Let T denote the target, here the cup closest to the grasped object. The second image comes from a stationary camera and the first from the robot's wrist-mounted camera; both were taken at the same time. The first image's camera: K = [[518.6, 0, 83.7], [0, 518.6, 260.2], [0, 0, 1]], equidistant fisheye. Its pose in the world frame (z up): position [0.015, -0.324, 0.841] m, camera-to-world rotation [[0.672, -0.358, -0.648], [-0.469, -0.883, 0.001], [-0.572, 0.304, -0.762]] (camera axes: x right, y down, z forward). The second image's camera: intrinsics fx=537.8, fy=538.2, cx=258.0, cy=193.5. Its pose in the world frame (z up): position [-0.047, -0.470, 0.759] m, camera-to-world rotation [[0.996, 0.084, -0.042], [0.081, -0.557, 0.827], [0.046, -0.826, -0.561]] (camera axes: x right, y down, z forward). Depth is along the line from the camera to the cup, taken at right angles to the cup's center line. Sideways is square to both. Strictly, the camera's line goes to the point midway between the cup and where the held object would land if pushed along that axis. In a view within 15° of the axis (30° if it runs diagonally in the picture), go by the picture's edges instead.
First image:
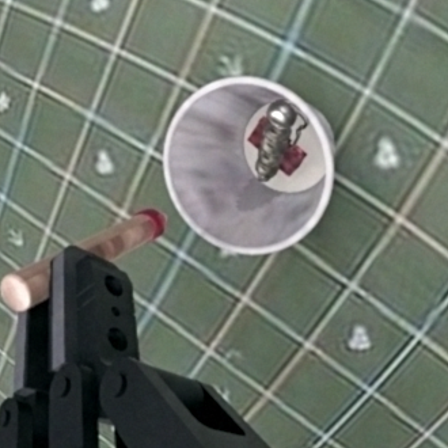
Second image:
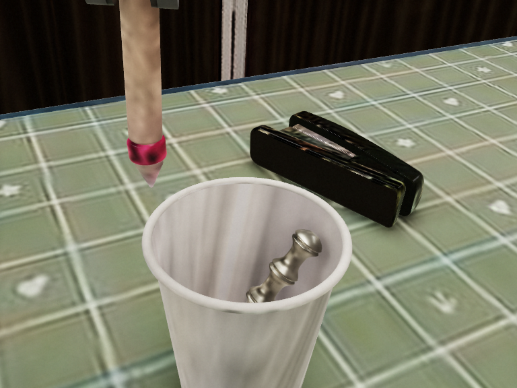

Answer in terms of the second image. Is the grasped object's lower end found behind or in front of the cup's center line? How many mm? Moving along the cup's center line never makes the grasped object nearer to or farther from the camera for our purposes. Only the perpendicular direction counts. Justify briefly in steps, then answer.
The second image: leading end at (151,187), cup at (248,231)
The first image: leading end at (166,215), cup at (243,167)
Let g be the gap along the axis, d the offset away from the second image's camera, and s the offset to the right in the second image
s ≈ -32.7 mm
In the second image it looks 13.4 mm out along the axis: 0.79 g + 0.61 d + 0.07 s = 13.4
In the first image it looks 3.9 mm across the axis (down is positive): -0.98 d - 0.22 s = 3.9
Solving: g = 17.3 mm, d = 3.4 mm
Answer: Behind, 3.4 mm

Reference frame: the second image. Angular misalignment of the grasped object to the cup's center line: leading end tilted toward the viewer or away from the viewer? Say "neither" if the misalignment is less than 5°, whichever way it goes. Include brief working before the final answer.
Leading end at (151,187)
50 mm back along its center line: (142,38)
If it were straight, that would be at (139,38)
The difference has a component of 0.3 px away from the viewer
At about 1.2 px/mm, that's 0.3 / 1.2 = 0.2 mm
Its rear end leans asin(0.2 / 50) = 0° that way
Answer: neither

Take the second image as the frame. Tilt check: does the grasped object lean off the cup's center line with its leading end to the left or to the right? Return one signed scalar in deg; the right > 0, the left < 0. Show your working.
Leading end at (151,187)
50 mm back along its center line: (142,38)
If it were straight, that would be at (139,38)
The difference has a component of 2.6 px to the right
At about 3.61 px/mm, that's 2.6 / 3.61 = 0.7 mm
Its rear end leans asin(0.7 / 50) = 1° that way, so its leading end points to the left
Answer: -1
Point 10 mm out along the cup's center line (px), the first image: (235,171)
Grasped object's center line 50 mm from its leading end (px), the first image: (98,250)
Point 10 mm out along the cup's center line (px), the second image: (249,208)
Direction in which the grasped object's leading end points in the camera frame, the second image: [-0.06, 0.83, 0.56]
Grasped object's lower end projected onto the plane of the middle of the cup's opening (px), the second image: (154,227)
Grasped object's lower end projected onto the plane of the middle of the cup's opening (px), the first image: (183,206)

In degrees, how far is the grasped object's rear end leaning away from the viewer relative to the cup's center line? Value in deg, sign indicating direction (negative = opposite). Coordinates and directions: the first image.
-1

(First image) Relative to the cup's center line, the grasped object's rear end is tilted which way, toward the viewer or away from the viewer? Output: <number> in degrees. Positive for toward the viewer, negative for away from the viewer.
+1
